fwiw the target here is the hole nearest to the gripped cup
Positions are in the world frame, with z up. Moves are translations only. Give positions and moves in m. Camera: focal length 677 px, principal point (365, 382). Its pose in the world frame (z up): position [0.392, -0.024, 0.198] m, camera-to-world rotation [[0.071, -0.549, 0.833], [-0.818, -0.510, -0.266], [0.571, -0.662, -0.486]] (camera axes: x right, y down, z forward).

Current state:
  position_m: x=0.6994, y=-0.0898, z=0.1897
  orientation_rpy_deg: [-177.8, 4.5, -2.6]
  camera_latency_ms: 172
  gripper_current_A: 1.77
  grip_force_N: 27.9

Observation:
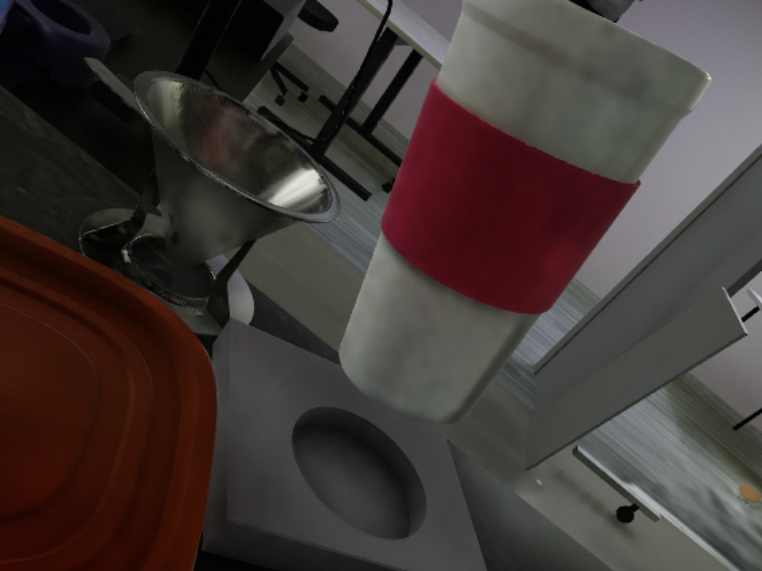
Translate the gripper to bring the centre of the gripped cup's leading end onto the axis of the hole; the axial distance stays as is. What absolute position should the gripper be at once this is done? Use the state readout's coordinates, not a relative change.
x=0.6707, y=-0.0933, z=0.1897
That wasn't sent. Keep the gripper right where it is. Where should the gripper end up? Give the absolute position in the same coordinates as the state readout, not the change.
x=0.6994, y=-0.0898, z=0.1897
